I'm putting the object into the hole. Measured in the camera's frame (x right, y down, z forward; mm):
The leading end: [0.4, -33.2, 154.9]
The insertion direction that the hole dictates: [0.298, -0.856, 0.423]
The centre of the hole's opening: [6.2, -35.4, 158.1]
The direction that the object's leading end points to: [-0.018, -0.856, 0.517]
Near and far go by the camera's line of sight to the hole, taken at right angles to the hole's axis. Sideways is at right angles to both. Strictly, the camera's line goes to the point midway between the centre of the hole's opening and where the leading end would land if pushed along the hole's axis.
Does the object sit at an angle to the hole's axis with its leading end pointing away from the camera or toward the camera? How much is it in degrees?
away, 9°
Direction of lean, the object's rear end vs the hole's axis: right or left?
right
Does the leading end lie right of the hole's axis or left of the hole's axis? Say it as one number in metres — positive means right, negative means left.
-0.005
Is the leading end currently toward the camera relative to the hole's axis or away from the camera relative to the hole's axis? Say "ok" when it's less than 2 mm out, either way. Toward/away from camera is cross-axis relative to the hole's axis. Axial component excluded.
ok
